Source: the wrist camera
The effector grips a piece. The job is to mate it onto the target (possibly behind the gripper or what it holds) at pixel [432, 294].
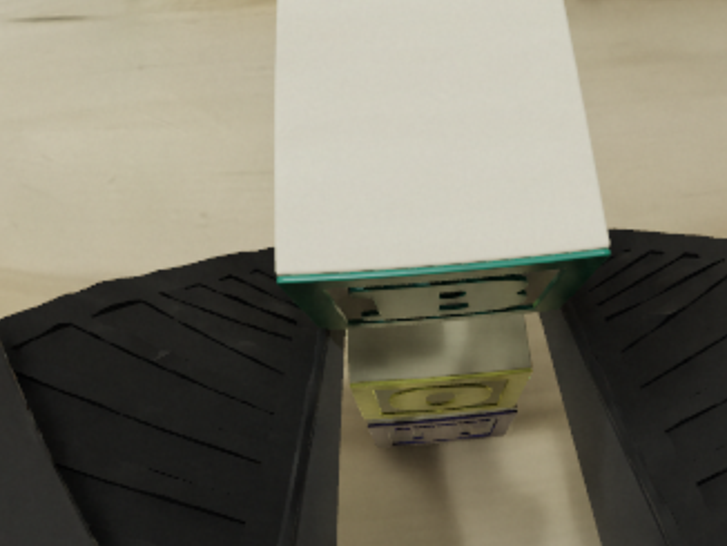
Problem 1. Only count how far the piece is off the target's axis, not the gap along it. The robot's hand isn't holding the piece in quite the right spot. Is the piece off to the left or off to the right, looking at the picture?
It's off to the left.

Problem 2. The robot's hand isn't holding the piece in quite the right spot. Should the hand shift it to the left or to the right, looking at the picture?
It should shift it to the right.

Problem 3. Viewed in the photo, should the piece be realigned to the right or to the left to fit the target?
Right

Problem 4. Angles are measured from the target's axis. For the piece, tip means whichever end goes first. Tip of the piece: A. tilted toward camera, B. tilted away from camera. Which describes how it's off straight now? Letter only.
B

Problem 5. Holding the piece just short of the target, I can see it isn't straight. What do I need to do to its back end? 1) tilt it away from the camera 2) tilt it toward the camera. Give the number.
1
